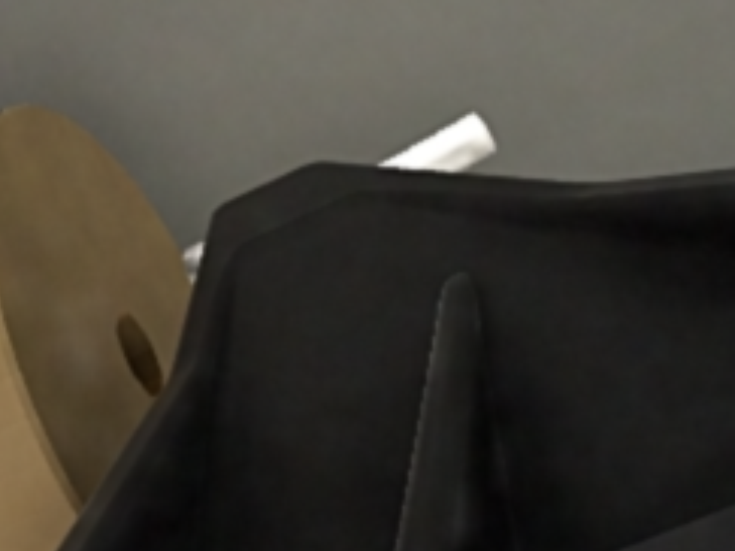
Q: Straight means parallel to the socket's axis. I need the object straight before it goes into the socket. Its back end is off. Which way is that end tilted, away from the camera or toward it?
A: Toward the camera.
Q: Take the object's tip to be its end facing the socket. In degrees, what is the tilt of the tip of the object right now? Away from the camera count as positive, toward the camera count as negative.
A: +6°
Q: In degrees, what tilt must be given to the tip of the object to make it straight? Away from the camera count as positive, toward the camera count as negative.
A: -6°
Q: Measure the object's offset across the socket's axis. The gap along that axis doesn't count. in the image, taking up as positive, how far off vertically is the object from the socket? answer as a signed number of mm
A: +5.1 mm
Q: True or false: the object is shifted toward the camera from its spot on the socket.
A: False
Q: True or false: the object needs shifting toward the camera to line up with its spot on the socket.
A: True
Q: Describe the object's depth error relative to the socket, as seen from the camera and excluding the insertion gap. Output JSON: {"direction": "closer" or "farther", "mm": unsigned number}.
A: {"direction": "farther", "mm": 1.8}
